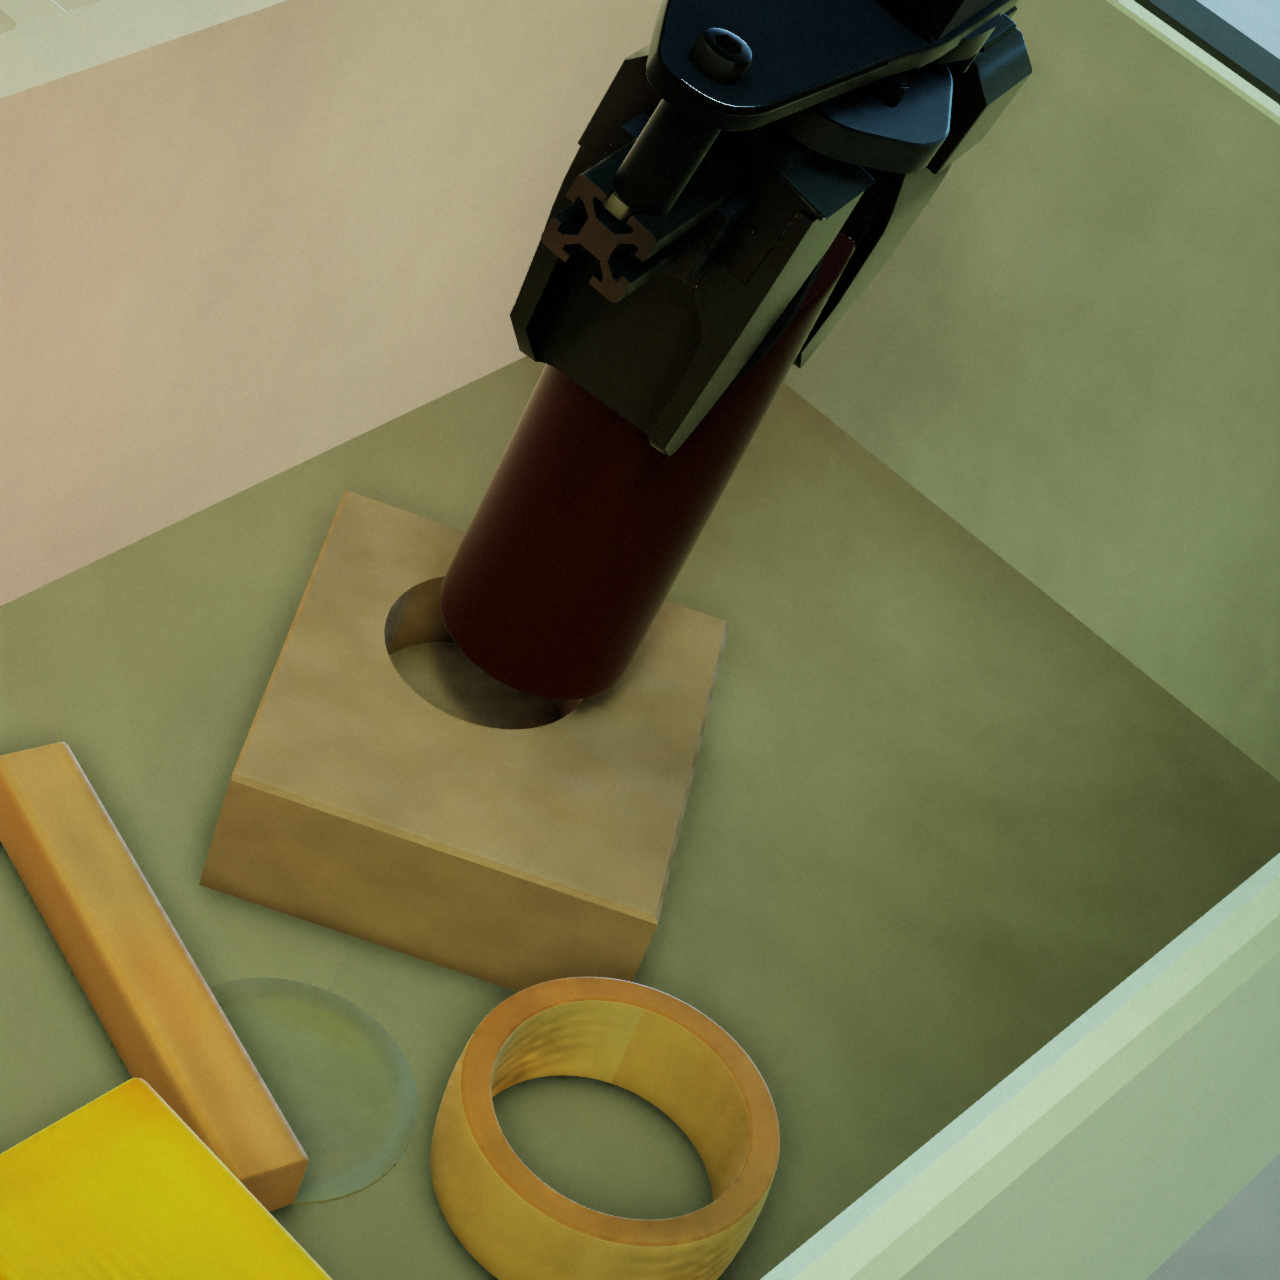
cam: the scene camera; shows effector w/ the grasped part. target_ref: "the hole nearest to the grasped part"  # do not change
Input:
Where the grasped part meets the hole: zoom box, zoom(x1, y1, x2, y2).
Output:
zoom(240, 350, 770, 880)
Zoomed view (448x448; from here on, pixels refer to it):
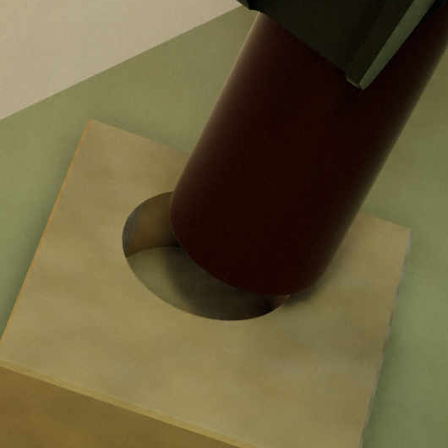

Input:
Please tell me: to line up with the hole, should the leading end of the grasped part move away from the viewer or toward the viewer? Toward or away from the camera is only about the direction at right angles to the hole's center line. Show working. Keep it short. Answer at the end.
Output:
Lower end at (249, 233), hole at (210, 254)
Gap along the axis ≈ 5.5 mm
Pushed straight in, it lands at (240, 257)
Its miss has a component of 6.6 px away from the viewer
Scale that way ≈ 4.29 px/mm
Offset = 6.6 / 4.29 = 1.5 mm
Answer: toward

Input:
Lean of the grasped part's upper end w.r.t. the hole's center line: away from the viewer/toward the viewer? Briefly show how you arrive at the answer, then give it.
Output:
Lower end at (249, 233)
30 mm back along its center line: (318, 97)
If it were straight, that would be at (300, 94)
The difference has a component of 3.5 px away from the viewer
At about 4.19 px/mm, that's 3.5 / 4.19 = 0.8 mm
Its upper end leans asin(0.8 / 30) = 2° that way, so its lower end points toward the viewer
Answer: away

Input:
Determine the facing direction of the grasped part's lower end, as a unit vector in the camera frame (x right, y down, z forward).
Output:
[-0.37, 0.68, 0.64]

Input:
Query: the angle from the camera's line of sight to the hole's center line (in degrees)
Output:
47

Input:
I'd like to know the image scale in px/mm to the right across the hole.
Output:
6.3

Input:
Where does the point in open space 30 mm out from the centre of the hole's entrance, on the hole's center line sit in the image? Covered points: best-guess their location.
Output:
(260, 116)
